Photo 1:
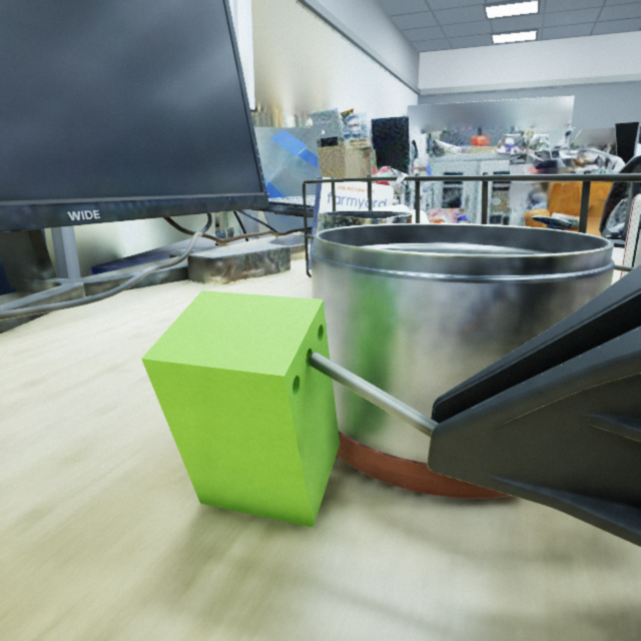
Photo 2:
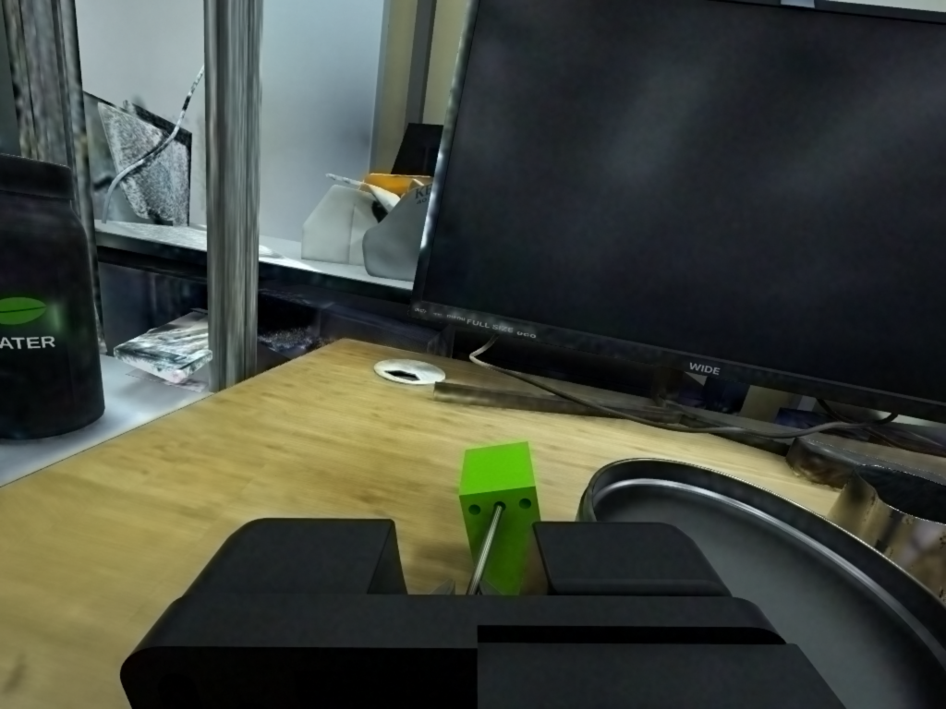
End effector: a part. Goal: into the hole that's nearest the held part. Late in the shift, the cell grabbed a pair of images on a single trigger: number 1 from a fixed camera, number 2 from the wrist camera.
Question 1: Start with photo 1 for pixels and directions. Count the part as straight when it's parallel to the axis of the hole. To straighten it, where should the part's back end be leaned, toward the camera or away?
It should be leaned away from the camera.
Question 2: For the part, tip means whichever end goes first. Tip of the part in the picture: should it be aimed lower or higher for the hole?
lower
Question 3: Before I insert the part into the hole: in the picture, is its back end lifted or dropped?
Dropped
